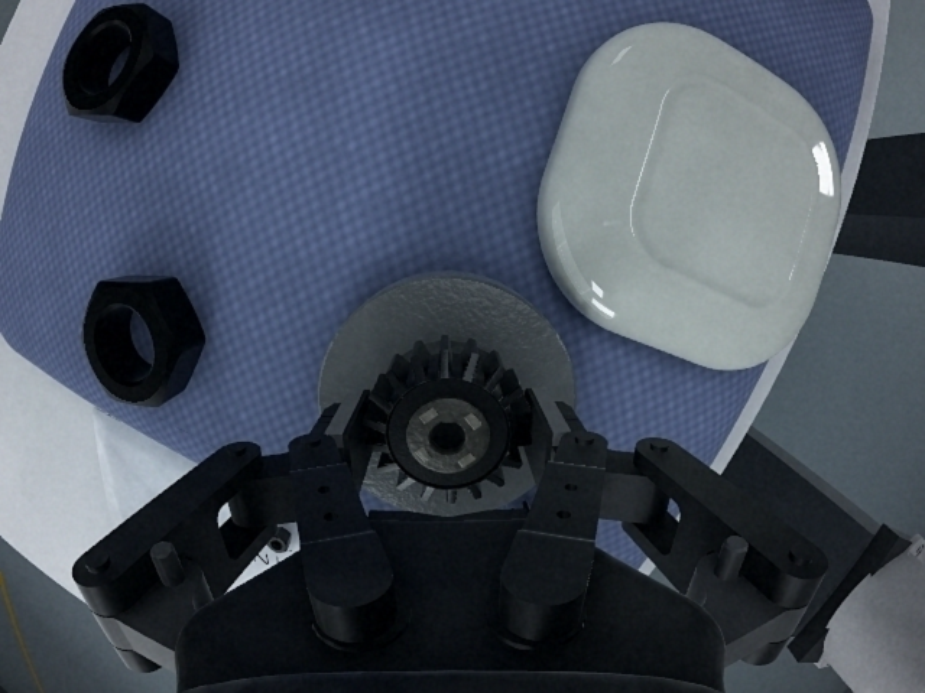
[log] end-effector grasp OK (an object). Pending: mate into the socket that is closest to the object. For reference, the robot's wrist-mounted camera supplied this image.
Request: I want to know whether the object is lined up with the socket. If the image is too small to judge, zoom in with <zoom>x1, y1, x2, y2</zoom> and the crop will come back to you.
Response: <zoom>300, 270, 570, 540</zoom>
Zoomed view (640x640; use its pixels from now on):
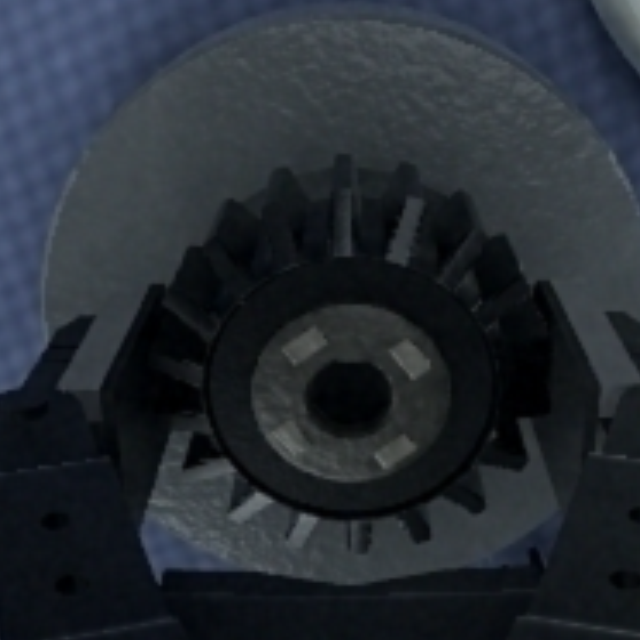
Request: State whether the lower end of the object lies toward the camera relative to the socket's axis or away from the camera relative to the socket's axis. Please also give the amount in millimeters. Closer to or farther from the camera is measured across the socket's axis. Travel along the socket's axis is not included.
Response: toward, 7.3 mm
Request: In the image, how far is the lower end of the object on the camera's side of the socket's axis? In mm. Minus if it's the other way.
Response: 7.3
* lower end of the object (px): (351, 329)
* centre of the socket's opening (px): (348, 330)
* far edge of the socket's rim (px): (345, 476)
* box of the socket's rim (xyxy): [182, 165, 514, 476]
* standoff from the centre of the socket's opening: 18.1 mm
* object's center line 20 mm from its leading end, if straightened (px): (350, 388)
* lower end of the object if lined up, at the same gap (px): (346, 376)
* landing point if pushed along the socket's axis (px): (351, 287)
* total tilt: 0.6 degrees
